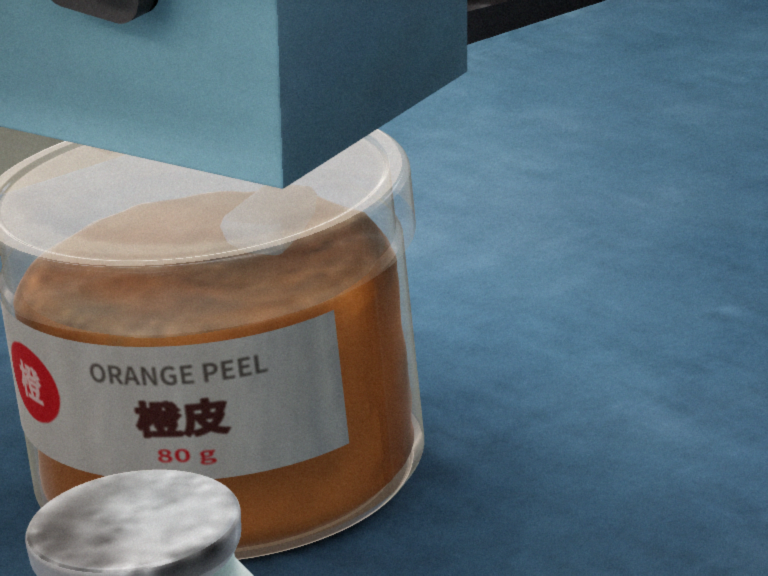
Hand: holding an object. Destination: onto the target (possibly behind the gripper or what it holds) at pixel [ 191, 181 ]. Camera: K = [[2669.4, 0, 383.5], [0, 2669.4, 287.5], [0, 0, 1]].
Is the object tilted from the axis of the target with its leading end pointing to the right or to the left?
left
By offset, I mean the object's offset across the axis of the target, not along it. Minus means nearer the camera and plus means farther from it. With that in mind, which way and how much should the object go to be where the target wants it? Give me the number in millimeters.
-13.8 mm
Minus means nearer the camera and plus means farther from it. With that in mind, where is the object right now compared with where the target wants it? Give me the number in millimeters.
+13.8 mm
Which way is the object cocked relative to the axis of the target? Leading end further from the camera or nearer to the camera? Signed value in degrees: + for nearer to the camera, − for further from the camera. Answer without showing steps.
-2
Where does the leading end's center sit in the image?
(230, 97)
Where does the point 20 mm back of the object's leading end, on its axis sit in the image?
(226, 1)
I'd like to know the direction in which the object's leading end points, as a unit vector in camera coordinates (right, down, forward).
[0.01, 0.91, 0.42]
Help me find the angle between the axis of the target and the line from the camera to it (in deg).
70°
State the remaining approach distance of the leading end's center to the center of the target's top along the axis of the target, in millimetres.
11.5 mm
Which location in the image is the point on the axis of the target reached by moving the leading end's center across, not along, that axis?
(183, 126)
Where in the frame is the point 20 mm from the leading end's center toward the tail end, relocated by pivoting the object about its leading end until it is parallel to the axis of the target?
(217, 1)
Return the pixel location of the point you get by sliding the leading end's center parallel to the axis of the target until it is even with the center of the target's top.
(237, 151)
